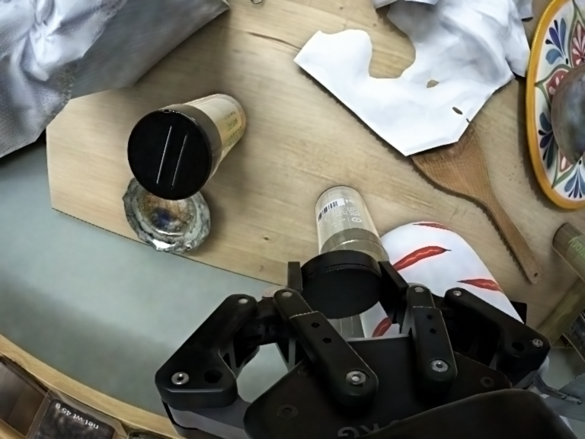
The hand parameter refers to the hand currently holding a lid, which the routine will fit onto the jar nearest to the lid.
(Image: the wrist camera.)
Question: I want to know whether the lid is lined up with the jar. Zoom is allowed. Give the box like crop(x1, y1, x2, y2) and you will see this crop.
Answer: crop(240, 180, 410, 350)
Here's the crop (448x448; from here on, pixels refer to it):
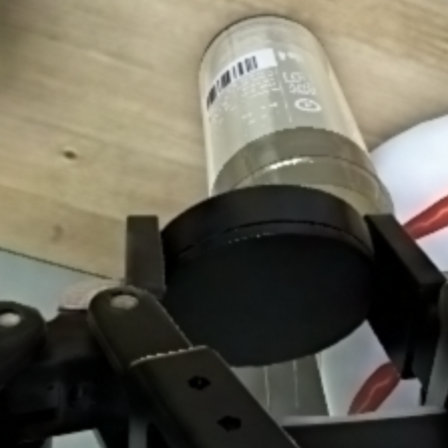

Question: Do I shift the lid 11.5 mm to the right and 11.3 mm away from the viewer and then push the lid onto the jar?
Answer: No. Swing the lid's tail end 10° toward the viewer, pivoting on its leading end. Then make that move, and guide it straight on.
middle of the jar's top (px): [307, 253]
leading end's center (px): [259, 262]
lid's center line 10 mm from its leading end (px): [265, 298]
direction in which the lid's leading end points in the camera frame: [-0.02, -0.63, 0.77]

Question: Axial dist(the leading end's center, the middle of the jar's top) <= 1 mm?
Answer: no
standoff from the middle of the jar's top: 12.0 mm
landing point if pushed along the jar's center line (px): [254, 228]
